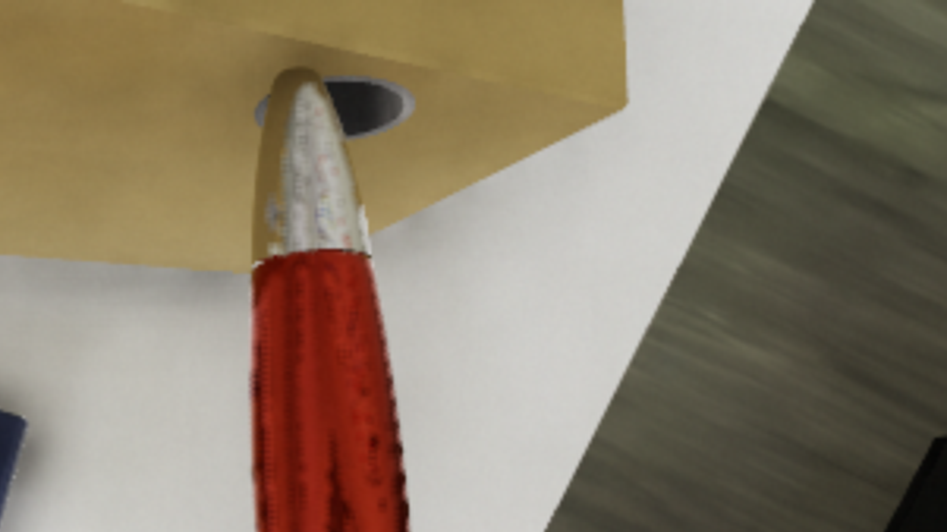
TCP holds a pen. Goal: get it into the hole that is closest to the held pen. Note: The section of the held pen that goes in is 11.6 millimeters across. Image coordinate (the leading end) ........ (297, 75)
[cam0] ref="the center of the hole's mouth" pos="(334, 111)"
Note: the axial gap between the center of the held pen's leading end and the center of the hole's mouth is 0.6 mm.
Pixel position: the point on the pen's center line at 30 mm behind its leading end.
(325, 447)
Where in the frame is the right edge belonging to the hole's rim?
(404, 106)
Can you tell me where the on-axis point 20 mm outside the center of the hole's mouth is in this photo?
(348, 335)
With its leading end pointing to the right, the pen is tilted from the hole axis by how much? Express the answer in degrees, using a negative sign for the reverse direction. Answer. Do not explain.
-1
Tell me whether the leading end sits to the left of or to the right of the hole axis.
left
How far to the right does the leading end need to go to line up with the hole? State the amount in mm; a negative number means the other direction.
3.0
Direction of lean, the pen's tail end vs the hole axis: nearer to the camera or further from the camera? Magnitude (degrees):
further, 1°
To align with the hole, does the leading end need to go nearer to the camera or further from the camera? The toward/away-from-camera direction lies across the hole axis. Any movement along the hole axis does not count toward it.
further
